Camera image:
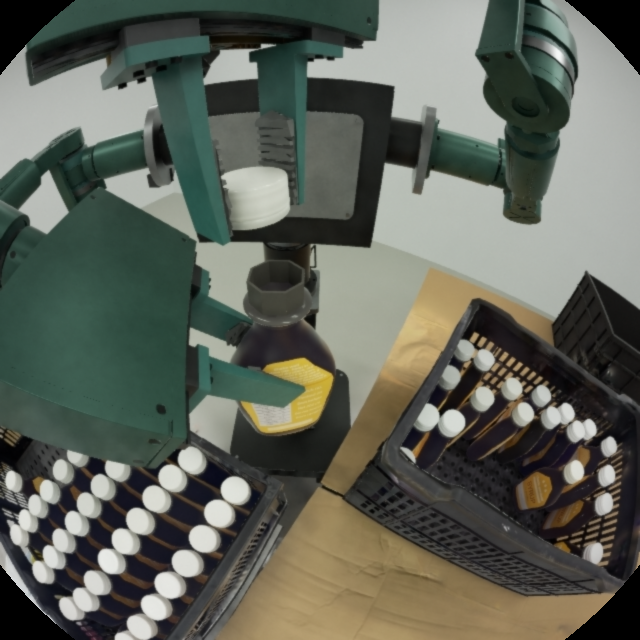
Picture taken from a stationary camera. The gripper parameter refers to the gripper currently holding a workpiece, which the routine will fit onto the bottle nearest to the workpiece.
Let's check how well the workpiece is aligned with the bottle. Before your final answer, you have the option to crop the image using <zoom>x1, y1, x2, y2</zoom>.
<zoom>200, 150, 370, 320</zoom>
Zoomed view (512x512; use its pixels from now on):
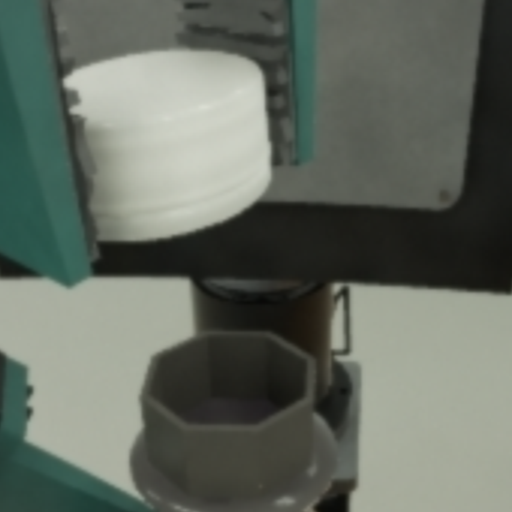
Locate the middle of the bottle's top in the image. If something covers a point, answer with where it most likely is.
(229, 375)
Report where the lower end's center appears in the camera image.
(156, 188)
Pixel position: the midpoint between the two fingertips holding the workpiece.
(153, 190)
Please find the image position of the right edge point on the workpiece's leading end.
(269, 174)
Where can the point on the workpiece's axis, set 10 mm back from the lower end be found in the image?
(148, 132)
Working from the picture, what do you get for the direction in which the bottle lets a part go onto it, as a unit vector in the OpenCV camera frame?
[-0.05, 0.71, 0.70]
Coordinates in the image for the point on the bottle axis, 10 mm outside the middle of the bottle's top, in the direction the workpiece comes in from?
(226, 326)
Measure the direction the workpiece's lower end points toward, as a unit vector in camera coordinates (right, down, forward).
[0.00, 0.68, 0.73]
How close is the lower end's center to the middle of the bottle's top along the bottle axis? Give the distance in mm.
31.1 mm
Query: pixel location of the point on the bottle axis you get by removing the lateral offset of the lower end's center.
(221, 209)
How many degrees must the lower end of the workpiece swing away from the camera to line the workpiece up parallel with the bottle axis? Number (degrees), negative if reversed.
-2
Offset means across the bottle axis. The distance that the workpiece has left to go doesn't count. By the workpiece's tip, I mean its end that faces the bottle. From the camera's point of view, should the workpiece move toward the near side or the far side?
Toward the near side.
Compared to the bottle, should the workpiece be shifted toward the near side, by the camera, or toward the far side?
Toward the near side, 10.9 mm.
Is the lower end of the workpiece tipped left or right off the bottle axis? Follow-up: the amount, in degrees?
3° right
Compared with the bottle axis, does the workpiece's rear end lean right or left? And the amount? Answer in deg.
3° left
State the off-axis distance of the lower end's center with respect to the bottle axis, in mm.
14.7
